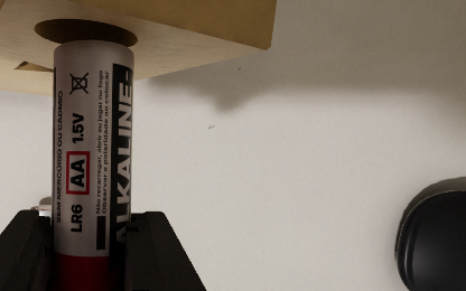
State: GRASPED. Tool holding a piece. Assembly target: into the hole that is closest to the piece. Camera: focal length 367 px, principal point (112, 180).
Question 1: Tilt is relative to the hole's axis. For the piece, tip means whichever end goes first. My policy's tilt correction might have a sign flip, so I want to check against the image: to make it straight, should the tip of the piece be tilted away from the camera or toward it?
The tip should be tilted toward the camera.
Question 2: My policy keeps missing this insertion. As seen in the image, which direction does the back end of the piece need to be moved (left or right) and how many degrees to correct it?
Left, 4 degrees
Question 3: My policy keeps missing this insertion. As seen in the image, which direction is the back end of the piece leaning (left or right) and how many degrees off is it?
Right, 4 degrees
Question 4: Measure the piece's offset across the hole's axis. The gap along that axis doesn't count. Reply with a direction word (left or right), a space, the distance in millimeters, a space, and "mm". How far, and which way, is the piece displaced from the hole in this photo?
right 1.5 mm
